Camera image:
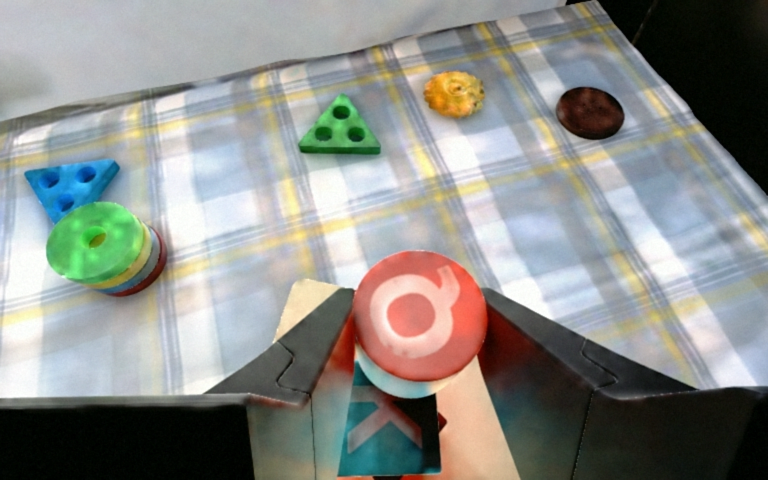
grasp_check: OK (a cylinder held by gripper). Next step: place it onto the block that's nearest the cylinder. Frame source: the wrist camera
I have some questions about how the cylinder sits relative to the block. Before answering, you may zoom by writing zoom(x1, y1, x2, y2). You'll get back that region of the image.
zoom(260, 60, 680, 480)
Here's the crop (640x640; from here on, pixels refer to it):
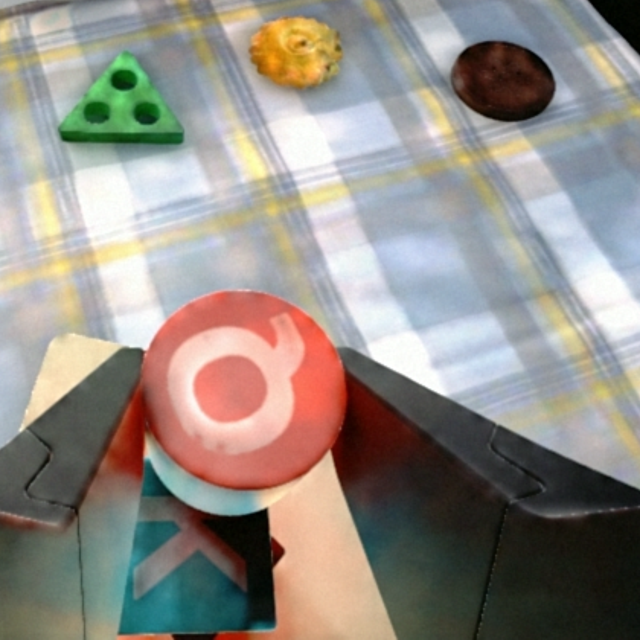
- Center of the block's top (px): (189, 539)
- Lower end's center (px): (227, 428)
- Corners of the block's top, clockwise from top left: (108, 455), (266, 452), (279, 632), (103, 637)
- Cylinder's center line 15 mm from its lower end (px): (235, 406)
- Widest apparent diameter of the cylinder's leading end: 168 px
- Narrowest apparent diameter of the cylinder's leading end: 162 px
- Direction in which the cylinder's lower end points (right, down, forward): [-0.04, 0.45, 0.89]
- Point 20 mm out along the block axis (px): (191, 527)
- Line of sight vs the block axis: 4.9 degrees
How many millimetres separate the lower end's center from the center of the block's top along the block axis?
Unclear from nearly end-on: roughly 0 to 9 mm. A look from the side would help.
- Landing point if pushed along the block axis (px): (226, 432)
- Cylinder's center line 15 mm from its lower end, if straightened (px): (233, 406)
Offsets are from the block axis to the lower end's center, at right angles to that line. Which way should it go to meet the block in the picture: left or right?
Left
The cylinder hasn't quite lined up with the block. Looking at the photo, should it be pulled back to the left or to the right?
It should be pulled back to the left.
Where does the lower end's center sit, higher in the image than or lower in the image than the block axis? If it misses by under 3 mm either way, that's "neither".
Higher
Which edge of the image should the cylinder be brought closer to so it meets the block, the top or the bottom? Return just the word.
bottom
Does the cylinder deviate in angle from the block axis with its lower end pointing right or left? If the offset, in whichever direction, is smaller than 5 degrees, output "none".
none
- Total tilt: 1.2 degrees
